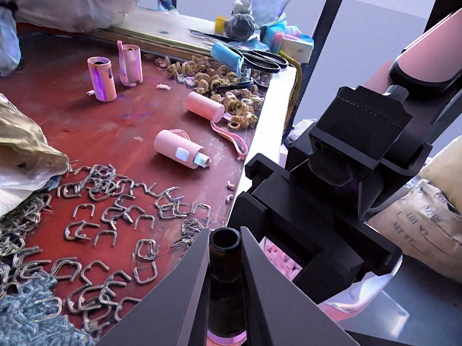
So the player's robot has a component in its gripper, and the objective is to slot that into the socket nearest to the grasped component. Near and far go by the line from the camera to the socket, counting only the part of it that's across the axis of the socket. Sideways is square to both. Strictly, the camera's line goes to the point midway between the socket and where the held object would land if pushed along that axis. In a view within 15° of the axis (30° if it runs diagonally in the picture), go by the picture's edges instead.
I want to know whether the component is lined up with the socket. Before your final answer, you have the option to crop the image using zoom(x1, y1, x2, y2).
zoom(150, 176, 320, 346)
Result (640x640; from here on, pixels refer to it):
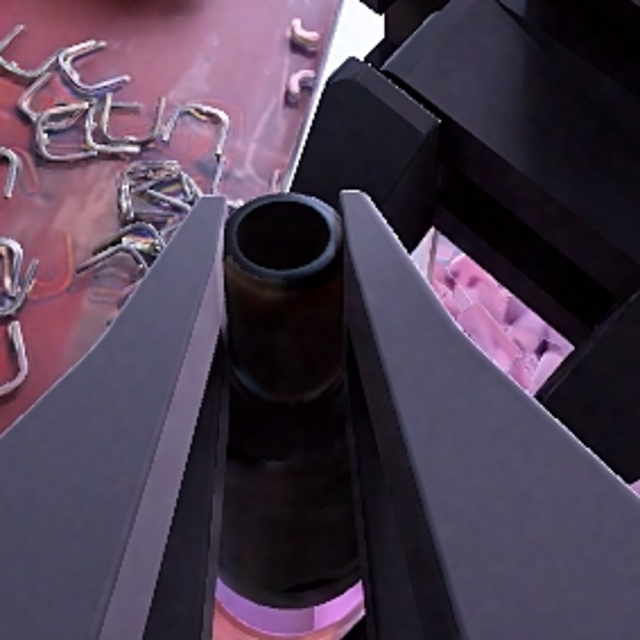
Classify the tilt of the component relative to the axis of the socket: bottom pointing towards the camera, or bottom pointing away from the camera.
Towards
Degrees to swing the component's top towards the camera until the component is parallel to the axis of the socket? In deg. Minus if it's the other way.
8
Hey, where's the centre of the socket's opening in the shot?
(289, 517)
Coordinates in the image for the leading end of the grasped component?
(291, 506)
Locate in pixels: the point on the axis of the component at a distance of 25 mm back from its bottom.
(288, 392)
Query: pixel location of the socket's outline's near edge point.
(238, 617)
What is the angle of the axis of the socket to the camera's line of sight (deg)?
17
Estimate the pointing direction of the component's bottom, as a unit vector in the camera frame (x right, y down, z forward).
[0.01, 0.86, 0.51]
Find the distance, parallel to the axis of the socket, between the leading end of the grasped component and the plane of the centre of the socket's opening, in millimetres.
5.1 mm
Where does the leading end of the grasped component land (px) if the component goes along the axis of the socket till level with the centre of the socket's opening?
(286, 516)
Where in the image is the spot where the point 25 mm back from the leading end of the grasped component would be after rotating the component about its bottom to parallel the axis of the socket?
(323, 442)
